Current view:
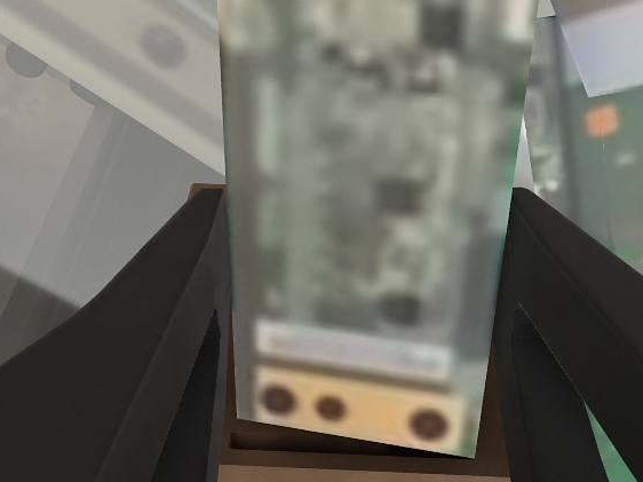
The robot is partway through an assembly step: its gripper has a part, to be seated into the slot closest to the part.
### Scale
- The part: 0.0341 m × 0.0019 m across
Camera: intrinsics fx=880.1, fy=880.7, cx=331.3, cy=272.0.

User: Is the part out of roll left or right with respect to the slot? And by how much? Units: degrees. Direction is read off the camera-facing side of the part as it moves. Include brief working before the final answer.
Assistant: Across its leading end, its midline runs from (239, 414) to (475, 454)
Matched to the slot, that would run from (233, 430) to (474, 437)
So it's rolled about 12° left
Final answer: 12 degrees left
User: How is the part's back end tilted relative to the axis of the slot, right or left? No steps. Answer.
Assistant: left
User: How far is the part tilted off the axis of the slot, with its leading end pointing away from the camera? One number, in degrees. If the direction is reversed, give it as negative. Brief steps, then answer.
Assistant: If it were straight, the part would be seen about 38° from end-on
It's seen about 48° from end-on
Its back end leans 48 - 38 = 10° away from the camera, so its leading end points towards the camera
Final answer: -10
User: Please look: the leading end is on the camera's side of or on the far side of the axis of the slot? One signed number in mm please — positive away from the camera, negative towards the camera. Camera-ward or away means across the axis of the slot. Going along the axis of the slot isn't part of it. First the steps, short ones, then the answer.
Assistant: Leading end at (354, 433), slot at (351, 446)
Gap along the axis ≈ 2.8 mm
Pushed straight in, it lands at (353, 446)
Its miss has a component of 0.2 px towards the camera
Scale that way ≈ 5.63 px/mm
Offset = 0.2 / 5.63 = 0.0 mm
Final answer: 0.0
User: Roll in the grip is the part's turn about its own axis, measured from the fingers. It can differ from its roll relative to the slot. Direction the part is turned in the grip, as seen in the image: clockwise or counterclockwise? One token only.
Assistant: clockwise
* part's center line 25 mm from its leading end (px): (360, 284)
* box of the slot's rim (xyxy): [228, 432, 474, 459]
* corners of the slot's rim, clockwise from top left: (230, 432), (473, 443), (474, 459), (228, 448)
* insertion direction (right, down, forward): [-0.03, 0.75, 0.66]
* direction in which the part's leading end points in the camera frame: [-0.02, 0.85, 0.52]
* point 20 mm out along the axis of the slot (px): (359, 349)
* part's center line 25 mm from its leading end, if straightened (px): (364, 305)
